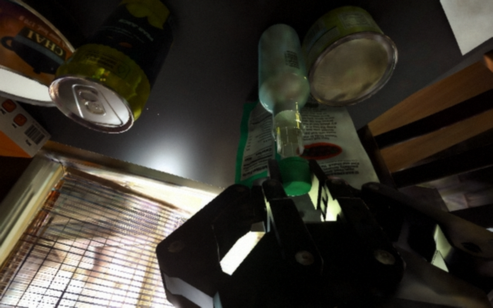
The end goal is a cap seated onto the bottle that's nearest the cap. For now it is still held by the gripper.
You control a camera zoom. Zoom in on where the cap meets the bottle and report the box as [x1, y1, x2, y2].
[230, 100, 330, 200]
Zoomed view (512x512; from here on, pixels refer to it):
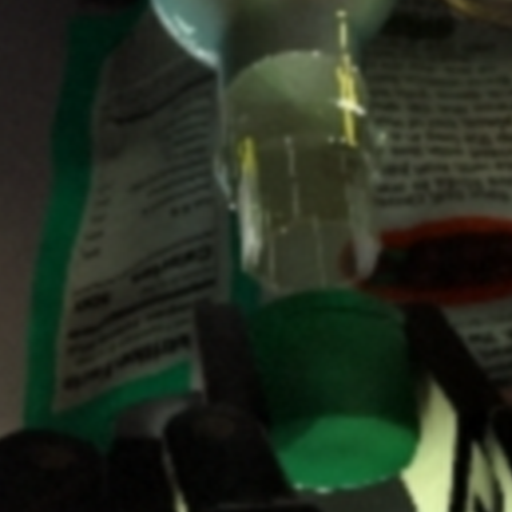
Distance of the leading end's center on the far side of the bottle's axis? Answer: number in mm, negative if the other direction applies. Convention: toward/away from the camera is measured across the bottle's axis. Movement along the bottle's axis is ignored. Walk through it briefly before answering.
Leading end at [320, 335], bottle at [311, 258]
Gap along the axis ≈ 9.1 mm
Pushed straight on, it lands at [315, 285]
Its miss has a component of 26.4 px farther from the camera
Scale that way ≈ 3.84 px/mm
Offset = 26.4 / 3.84 = 6.9 mm
Answer: 6.9
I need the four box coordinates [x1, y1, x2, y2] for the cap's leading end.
[238, 287, 406, 376]
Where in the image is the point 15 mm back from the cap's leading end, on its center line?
[332, 424]
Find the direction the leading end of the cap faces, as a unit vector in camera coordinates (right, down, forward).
[0.02, -0.81, 0.59]
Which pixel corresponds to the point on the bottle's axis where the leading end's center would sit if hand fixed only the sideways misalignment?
[317, 309]
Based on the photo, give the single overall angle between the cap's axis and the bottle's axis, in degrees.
0°
